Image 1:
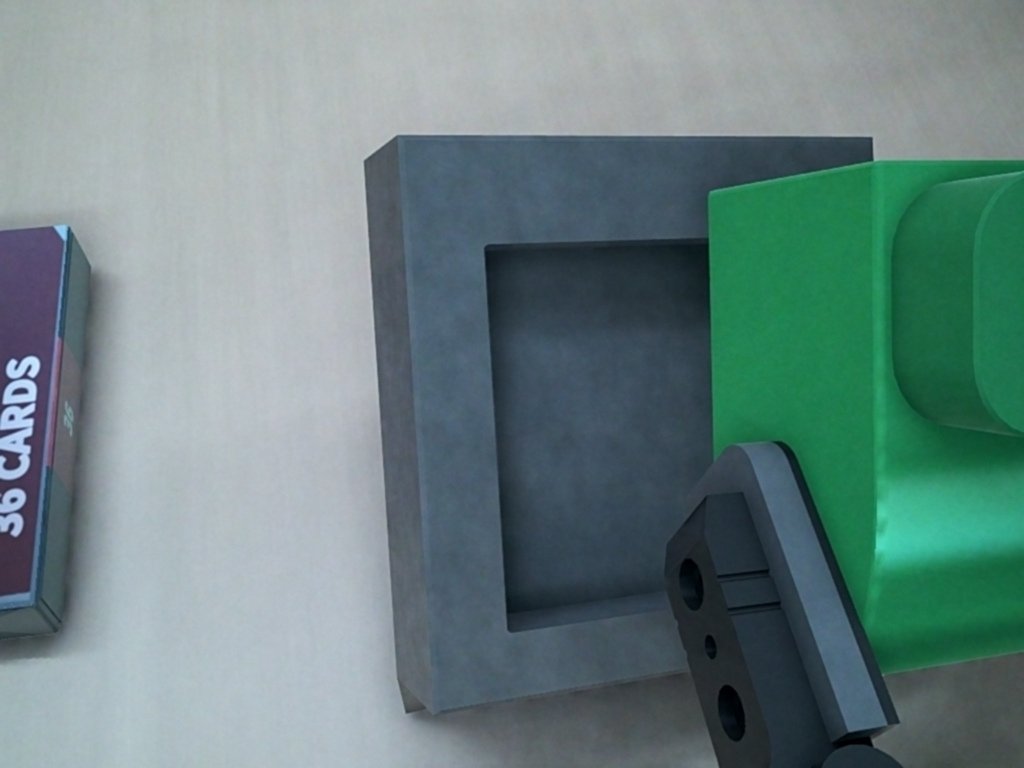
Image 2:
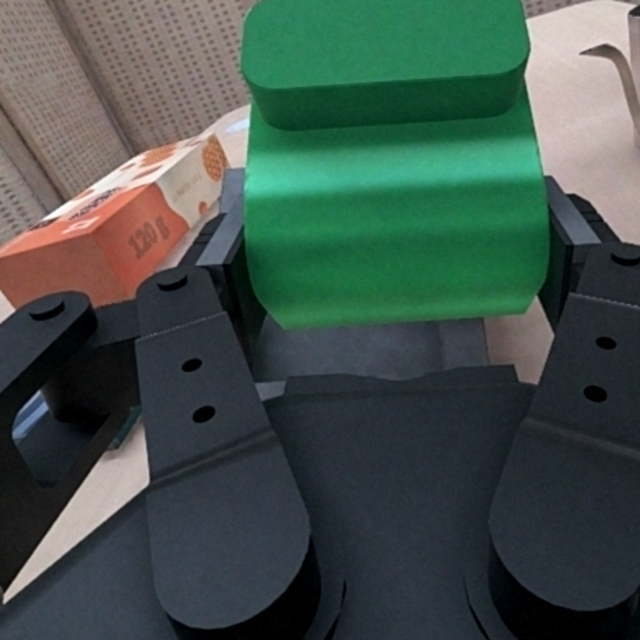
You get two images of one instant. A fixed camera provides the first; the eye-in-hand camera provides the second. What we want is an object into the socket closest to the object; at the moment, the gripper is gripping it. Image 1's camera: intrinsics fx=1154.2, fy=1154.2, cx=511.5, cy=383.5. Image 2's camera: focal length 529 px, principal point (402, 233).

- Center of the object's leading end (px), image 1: (897, 400)
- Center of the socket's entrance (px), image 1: (669, 424)
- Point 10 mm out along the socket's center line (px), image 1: (697, 427)
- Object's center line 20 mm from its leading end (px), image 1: (993, 413)
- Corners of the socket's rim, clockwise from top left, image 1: (483, 244), (816, 234), (833, 584), (507, 633)
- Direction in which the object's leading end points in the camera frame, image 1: [-0.32, -0.07, 0.95]
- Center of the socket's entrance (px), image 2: (343, 281)
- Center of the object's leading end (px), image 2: (398, 213)
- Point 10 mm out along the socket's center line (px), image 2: (339, 269)
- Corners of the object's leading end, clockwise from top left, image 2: (291, 129), (494, 116), (526, 314), (282, 330)
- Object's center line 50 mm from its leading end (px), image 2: (387, 95)
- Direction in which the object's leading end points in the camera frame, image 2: [0.03, 0.43, 0.90]
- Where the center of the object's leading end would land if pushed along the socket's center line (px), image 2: (399, 268)
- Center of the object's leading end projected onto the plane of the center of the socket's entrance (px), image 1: (765, 394)
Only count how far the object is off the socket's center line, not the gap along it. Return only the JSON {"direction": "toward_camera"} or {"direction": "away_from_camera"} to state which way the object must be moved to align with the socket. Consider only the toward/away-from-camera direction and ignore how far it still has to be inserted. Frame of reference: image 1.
{"direction": "toward_camera"}
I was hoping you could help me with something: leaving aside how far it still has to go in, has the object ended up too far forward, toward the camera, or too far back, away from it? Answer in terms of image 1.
back
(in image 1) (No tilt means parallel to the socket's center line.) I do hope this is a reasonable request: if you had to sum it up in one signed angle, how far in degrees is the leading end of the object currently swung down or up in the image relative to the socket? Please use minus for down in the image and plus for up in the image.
+3°
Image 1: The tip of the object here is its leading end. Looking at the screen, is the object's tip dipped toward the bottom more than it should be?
No
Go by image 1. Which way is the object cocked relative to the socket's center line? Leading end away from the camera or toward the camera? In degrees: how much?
Away, 1°
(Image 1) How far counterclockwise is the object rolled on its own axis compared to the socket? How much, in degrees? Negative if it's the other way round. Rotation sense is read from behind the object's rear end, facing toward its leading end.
0
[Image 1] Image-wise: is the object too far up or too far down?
Too far up
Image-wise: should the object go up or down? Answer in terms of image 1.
Down
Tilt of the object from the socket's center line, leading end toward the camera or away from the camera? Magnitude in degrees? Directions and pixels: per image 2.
Away, 3°
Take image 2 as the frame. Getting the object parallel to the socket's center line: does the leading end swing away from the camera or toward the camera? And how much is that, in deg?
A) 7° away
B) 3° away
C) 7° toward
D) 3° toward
D
